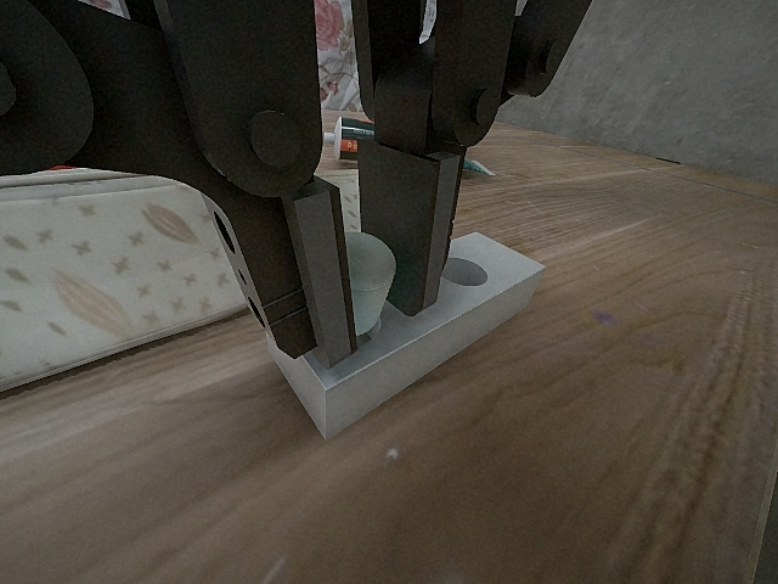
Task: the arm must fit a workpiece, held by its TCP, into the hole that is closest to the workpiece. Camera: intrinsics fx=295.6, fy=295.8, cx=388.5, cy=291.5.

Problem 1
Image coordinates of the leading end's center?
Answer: (346, 304)
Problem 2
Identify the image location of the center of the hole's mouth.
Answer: (345, 320)
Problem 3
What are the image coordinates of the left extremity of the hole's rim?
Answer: (308, 318)
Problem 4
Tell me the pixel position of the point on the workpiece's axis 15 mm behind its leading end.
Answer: (356, 271)
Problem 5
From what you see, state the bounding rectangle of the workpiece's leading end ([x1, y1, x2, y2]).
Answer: [311, 276, 380, 336]
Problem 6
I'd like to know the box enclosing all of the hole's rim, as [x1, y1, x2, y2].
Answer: [308, 298, 380, 346]
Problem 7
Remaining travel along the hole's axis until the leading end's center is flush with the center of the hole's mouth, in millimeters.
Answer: 5.5 mm
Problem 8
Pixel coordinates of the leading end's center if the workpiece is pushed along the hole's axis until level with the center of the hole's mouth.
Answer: (345, 320)
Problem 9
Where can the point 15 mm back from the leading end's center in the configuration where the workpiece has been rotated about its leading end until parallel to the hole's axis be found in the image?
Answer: (349, 255)
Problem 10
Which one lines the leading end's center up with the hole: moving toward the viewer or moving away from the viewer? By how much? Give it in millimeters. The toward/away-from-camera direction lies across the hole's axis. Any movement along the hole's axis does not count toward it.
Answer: 0.0 mm
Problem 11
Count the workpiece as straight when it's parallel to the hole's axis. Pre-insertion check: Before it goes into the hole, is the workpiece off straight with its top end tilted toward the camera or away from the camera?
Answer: Its top end is tilted 20° toward the camera.
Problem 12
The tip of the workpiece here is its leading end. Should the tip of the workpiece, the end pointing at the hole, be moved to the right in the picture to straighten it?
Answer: Yes
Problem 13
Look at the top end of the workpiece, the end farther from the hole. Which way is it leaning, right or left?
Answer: Right
